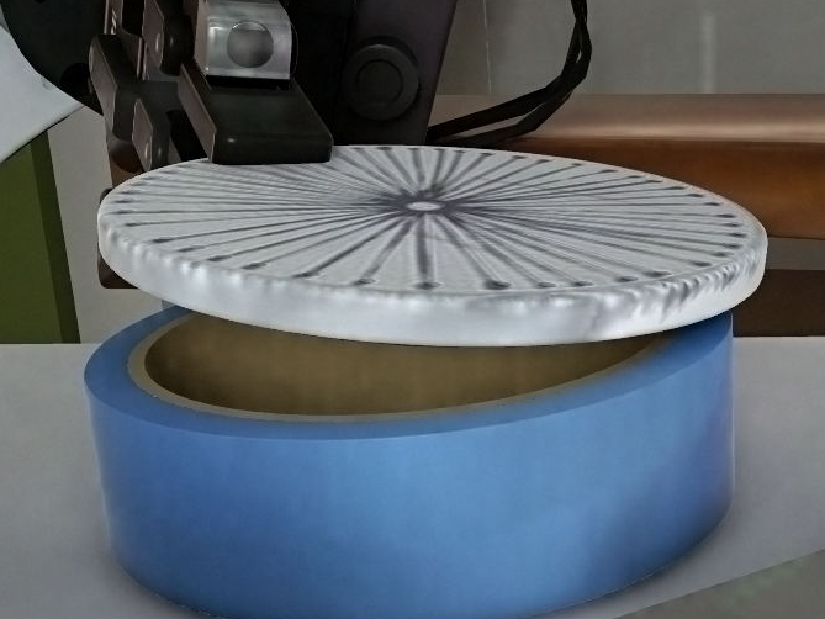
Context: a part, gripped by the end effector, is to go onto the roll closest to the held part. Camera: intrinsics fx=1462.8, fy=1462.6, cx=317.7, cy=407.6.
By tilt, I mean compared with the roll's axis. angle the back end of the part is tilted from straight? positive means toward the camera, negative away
+2.1°

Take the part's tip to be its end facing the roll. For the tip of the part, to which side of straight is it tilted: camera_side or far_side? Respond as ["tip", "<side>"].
["tip", "far_side"]

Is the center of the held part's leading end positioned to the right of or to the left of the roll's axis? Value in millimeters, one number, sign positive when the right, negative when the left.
4.6

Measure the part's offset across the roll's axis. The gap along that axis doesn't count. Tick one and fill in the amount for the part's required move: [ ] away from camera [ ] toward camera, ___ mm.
Toward camera, 15.5 mm

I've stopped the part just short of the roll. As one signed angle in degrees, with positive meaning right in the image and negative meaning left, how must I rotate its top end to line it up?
-7.3°

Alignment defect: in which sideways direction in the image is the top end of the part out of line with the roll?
Right
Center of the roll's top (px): [402, 329]
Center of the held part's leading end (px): [426, 252]
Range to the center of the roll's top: 22.1 cm
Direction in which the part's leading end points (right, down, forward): [-0.02, 0.93, 0.35]
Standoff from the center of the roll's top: 7.9 mm
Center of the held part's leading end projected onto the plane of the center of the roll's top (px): [430, 300]
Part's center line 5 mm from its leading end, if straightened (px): [424, 221]
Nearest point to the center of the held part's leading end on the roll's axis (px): [398, 278]
